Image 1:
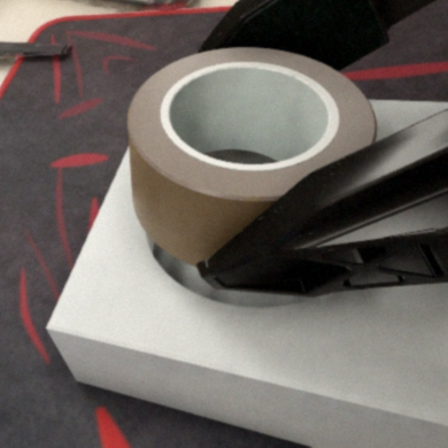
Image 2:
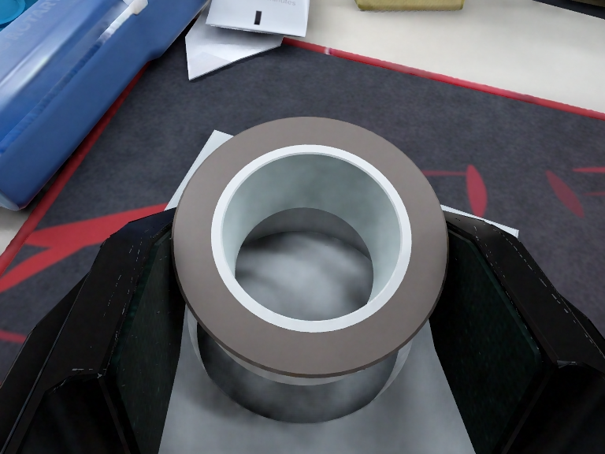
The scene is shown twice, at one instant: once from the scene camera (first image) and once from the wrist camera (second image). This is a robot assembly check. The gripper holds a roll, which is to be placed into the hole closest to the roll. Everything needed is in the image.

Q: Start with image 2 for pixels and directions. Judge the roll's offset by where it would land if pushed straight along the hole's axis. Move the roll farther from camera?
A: No
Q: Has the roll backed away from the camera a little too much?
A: Yes
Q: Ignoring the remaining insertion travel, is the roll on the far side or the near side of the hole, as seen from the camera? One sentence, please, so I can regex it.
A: It is on the far side.
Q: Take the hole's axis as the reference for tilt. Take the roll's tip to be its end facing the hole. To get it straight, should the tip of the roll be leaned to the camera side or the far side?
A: Lean it 7° to the camera side.
